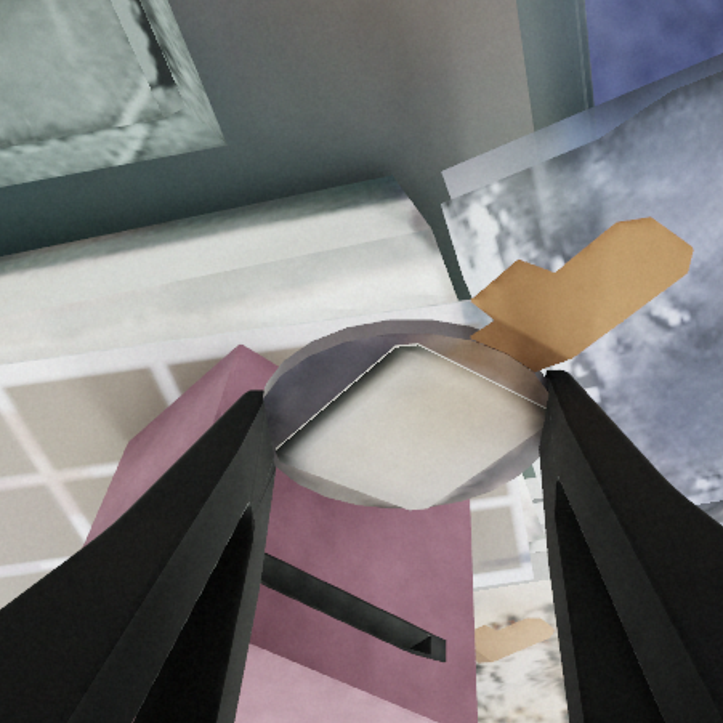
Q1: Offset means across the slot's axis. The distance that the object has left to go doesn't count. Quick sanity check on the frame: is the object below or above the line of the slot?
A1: Above
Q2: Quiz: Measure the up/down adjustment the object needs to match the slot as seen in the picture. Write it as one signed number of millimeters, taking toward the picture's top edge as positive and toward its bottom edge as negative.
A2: -15.0 mm
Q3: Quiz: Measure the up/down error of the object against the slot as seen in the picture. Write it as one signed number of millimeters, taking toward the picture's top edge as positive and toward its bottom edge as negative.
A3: +15.0 mm
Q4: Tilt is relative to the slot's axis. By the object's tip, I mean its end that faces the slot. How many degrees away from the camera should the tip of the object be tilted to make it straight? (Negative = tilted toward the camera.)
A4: -10°
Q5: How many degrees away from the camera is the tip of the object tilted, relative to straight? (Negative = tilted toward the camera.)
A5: 10°
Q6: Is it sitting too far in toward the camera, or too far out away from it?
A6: Too far in toward the camera
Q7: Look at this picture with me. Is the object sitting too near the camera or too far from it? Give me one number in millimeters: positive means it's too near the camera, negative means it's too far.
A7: +8.0 mm
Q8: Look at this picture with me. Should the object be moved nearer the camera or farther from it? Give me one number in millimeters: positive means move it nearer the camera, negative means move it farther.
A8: -8.0 mm
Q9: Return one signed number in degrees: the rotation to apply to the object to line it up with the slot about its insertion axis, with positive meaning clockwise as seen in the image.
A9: 5
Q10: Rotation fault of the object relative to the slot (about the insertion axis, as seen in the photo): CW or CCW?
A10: CCW
